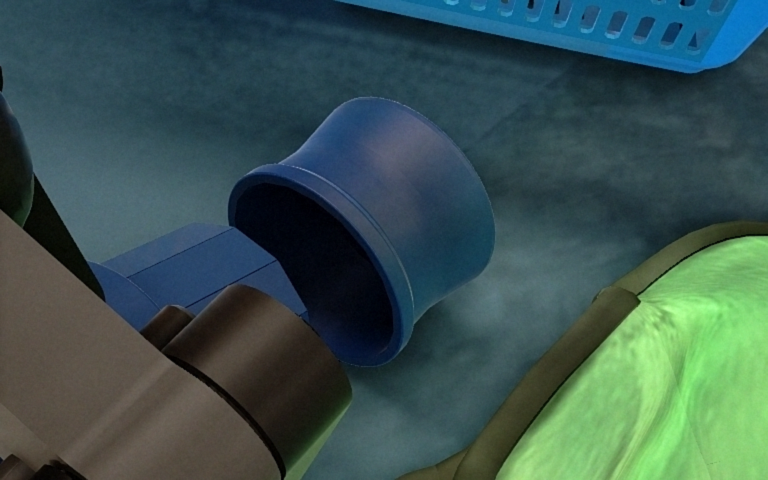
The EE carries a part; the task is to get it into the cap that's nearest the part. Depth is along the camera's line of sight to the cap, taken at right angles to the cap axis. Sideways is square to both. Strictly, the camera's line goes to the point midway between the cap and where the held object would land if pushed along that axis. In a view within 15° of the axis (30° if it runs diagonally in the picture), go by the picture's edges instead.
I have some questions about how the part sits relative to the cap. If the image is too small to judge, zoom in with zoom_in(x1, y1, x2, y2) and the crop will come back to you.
zoom_in(120, 90, 480, 450)
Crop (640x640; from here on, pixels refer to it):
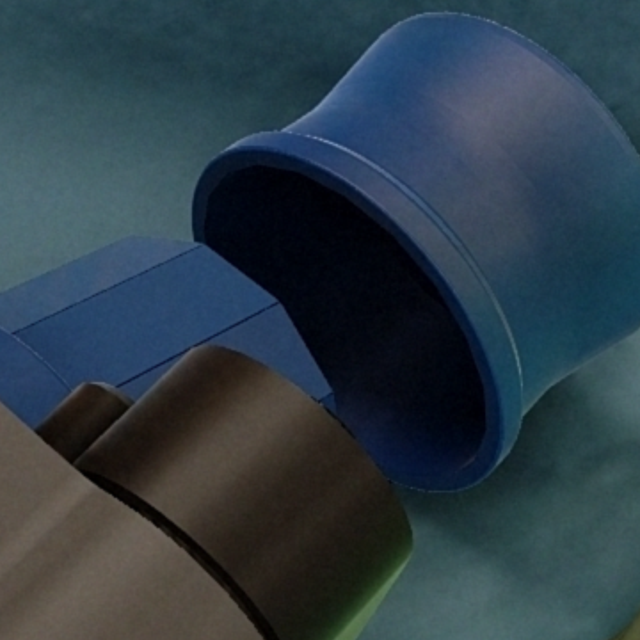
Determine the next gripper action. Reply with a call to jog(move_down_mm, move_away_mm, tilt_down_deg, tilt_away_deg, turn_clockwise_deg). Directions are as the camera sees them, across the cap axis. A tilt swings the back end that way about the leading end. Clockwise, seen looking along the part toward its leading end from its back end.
jog(2.8, -1.3, 8, 16, 0)
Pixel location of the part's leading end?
[197, 414]
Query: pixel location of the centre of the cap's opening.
[340, 326]
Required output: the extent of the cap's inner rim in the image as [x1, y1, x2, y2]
[205, 165, 487, 476]
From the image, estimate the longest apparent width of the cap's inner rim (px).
376
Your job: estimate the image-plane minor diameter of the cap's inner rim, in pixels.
184
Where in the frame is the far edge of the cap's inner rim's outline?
[273, 381]
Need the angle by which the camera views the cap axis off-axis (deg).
60.8
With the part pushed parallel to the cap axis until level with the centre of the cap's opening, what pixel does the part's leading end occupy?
[320, 311]
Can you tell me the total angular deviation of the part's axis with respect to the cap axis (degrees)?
18.3
